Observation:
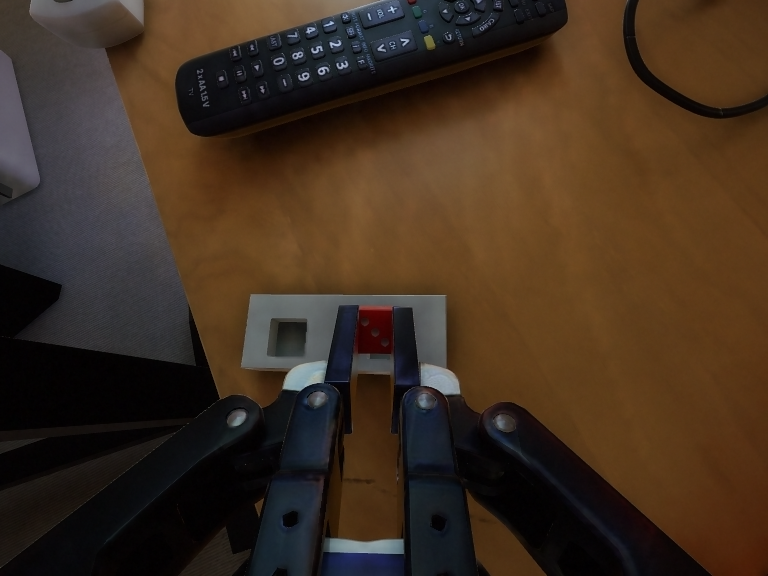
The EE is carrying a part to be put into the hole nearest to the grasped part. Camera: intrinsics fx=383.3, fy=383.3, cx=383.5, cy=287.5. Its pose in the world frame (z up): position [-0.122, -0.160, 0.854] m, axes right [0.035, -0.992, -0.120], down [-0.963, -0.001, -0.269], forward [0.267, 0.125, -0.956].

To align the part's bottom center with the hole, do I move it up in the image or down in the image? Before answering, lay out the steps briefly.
Bottom at (376, 326), hole at (387, 339)
Gap along the axis ≈ 20.2 mm
Pushed straight in, it lands at (382, 334)
Its miss has a component of 4.8 px up in the image
Scale that way ≈ 2.31 px/mm
Offset = 4.8 / 2.31 = 2.1 mm
So: down

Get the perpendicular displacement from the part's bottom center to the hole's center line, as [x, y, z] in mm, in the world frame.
[-2.0, -2.0, 0.0]

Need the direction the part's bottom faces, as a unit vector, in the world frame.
[0.29, 0.12, -0.95]

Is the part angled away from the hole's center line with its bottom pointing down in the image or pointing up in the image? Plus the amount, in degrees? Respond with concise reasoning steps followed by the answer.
Bottom at (376, 326)
10 mm back along its center line: (375, 329)
If it were straight, that would be at (372, 321)
The difference has a component of 8.0 px down in the image
At about 2.77 px/mm, that's 8.0 / 2.77 = 2.9 mm
Its back end leans asin(2.9 / 10) = 17° that way, so its bottom points up in the image
So: up, 17°

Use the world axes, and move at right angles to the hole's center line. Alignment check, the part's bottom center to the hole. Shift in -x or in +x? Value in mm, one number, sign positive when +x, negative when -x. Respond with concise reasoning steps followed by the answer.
Move right ≈ 1.9 mm, along [0.04, -1.00, 0.00]
Move down in the image ≈ 2.1 mm, along [-1.00, -0.04, 0.00]
x: 1.9 × 0.04 + 2.1 × -1.0 = -2.0 mm
So: -2.0

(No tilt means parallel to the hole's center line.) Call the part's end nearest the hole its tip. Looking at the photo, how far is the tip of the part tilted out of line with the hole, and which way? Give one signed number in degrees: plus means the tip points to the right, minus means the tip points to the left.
-6°

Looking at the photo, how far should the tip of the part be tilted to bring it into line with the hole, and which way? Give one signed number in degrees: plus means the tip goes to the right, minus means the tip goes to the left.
6°
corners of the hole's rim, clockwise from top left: (368, 319), (407, 319), (406, 359), (366, 358)
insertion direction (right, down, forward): [0.12, 0.27, 0.96]
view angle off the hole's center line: 10°
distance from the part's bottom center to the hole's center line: 2.8 mm
